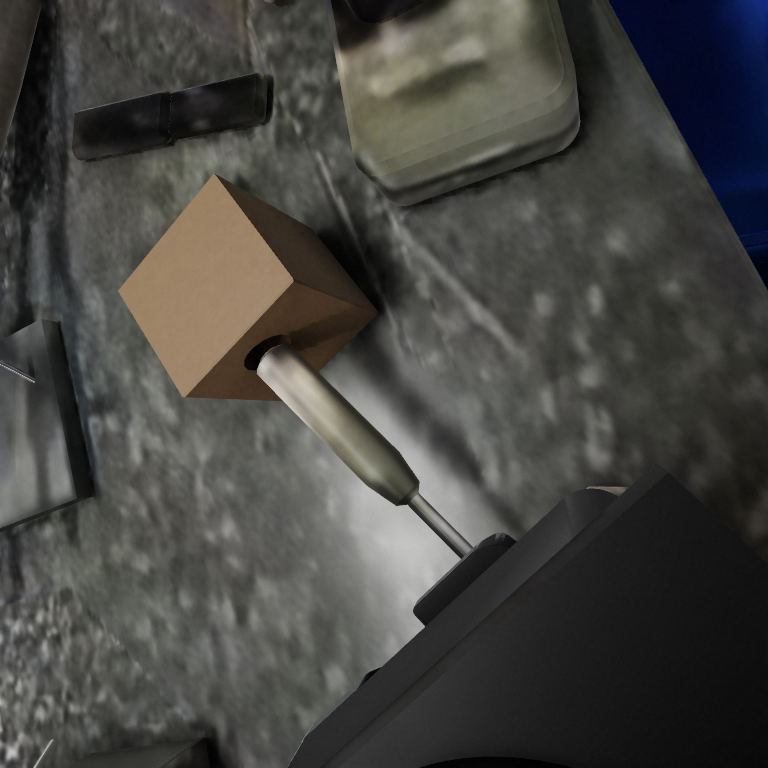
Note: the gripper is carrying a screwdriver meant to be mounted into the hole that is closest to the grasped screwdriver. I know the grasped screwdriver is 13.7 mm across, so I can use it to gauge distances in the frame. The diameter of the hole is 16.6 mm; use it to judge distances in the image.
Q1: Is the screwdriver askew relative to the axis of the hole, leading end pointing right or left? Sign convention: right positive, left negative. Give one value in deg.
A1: -10
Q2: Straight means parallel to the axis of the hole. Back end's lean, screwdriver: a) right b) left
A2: a
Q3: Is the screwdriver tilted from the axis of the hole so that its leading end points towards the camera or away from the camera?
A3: Towards
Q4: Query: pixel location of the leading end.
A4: (269, 355)
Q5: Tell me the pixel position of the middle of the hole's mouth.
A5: (267, 352)
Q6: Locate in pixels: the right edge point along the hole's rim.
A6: (290, 338)
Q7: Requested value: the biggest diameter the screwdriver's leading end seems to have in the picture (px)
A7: 39
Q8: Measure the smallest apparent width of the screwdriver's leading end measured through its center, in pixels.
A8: 15
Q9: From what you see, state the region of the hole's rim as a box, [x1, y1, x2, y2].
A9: [244, 334, 291, 370]
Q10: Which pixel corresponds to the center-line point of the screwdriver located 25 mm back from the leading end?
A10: (324, 410)
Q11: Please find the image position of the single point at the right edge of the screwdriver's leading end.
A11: (284, 342)
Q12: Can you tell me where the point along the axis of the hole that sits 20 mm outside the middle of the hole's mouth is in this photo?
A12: (301, 401)
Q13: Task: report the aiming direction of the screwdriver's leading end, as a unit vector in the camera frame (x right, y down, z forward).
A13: [-0.71, -0.68, 0.21]
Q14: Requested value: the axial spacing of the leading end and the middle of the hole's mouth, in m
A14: 0.001
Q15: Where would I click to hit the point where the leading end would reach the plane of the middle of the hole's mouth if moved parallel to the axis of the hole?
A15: (268, 352)
